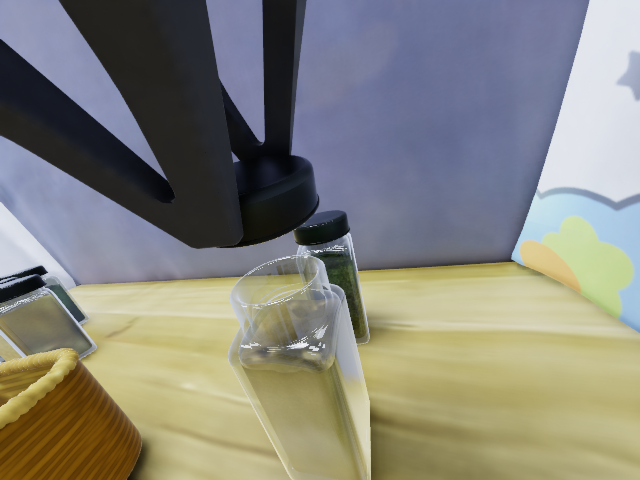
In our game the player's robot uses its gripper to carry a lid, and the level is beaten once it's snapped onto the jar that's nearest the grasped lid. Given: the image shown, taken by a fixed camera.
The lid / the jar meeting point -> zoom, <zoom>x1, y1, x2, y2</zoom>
<zoom>160, 100, 420, 360</zoom>
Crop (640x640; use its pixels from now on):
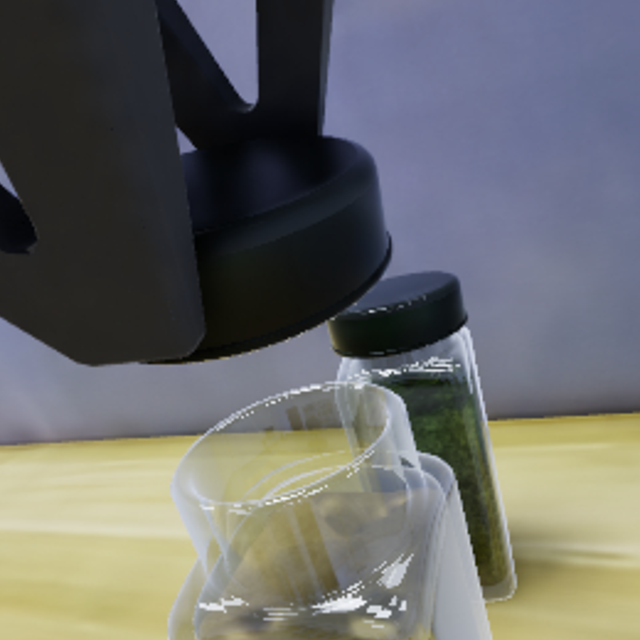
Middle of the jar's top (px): (289, 432)
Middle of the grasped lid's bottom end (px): (244, 271)
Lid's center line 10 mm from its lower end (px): (220, 204)
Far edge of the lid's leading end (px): (226, 224)
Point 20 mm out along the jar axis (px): (248, 314)
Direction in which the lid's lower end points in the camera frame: [0.13, 0.80, 0.59]
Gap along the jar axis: 26 mm
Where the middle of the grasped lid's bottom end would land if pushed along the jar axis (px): (297, 425)
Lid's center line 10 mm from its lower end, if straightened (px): (220, 201)
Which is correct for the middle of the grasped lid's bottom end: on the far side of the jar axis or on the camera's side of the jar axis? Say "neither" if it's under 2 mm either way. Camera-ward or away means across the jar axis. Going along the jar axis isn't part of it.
neither
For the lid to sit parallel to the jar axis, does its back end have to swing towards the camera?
No
